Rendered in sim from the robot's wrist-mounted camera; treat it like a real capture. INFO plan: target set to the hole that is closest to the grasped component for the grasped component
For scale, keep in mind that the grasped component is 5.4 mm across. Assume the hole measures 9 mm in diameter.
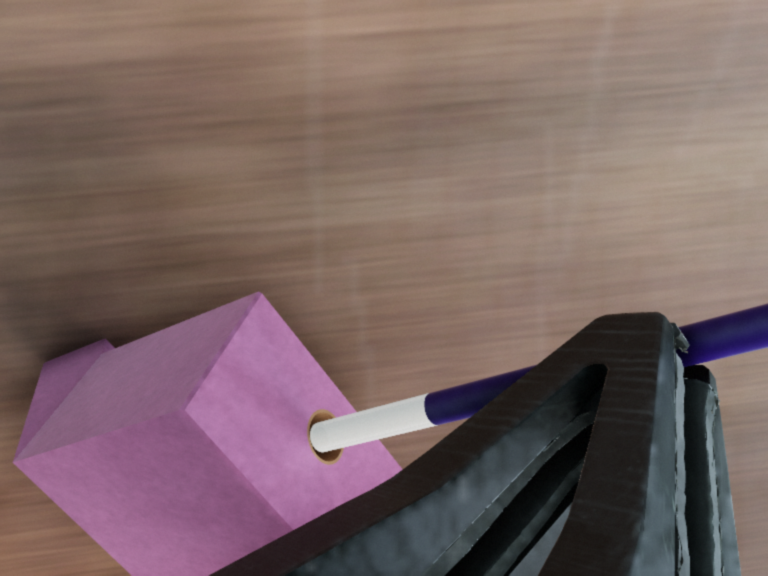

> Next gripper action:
Tilt the grasped component's rear end 3.0 degrees away from the camera, pivoting on its leading end. Shift the grasped component 3 mm away from the camera. Then push it straight in.
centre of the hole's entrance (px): (326, 436)
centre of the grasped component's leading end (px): (320, 437)
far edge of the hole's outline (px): (341, 432)
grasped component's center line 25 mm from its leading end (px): (429, 410)
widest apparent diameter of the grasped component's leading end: 30 px
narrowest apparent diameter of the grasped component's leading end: 20 px
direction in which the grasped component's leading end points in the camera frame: [-0.76, 0.28, 0.59]
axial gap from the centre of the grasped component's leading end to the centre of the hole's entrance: 1 mm
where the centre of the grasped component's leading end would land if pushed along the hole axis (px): (317, 438)
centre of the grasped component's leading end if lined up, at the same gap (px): (329, 435)
